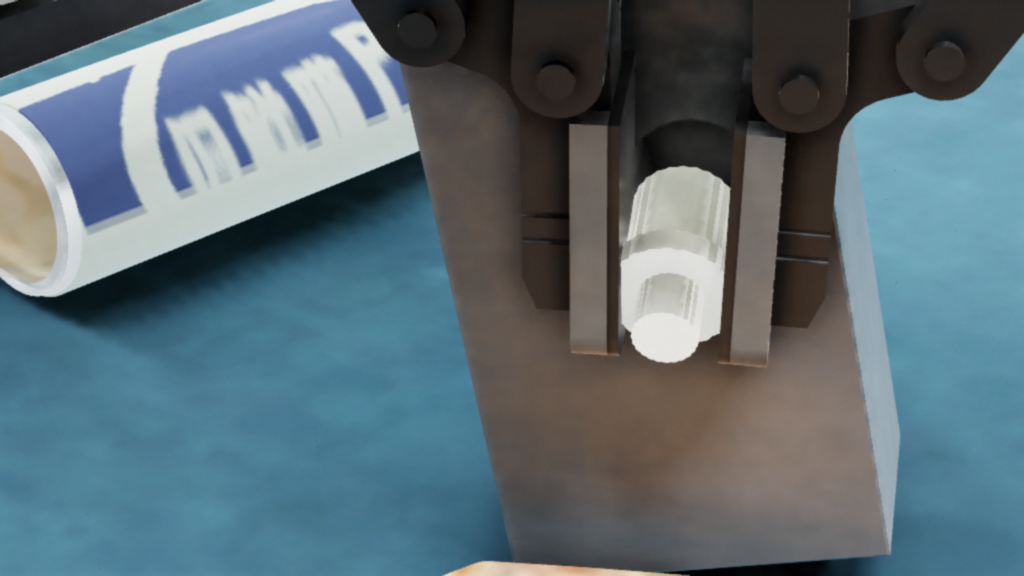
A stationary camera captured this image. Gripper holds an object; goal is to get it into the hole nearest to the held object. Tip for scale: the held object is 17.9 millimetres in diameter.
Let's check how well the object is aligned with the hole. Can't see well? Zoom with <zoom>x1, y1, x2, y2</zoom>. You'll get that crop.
<zoom>470, 40, 800, 370</zoom>
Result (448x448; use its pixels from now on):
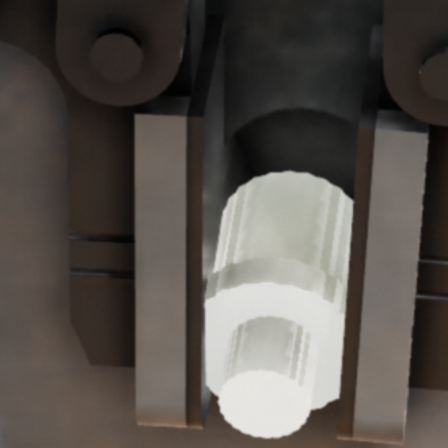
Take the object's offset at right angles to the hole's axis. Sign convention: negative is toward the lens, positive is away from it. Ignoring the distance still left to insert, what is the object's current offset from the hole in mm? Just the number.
2.1
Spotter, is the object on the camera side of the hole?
No
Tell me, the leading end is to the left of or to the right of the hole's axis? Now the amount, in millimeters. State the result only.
Left, 0.1 mm
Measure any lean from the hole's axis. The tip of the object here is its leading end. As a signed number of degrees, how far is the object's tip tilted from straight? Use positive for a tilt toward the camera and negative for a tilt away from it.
+13°
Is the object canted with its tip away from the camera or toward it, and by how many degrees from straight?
Tip toward the camera, 13°
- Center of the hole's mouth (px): (302, 189)
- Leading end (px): (293, 222)
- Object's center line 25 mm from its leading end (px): (267, 384)
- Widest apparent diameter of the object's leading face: 143 px
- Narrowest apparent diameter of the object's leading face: 108 px
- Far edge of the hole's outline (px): (284, 267)
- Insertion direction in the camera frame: [0.16, -0.47, 0.87]
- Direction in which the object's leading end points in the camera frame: [0.15, -0.66, 0.73]
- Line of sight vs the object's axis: 40°
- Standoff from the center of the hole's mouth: 3.7 mm
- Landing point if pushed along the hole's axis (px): (297, 206)
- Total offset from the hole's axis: 2.1 mm
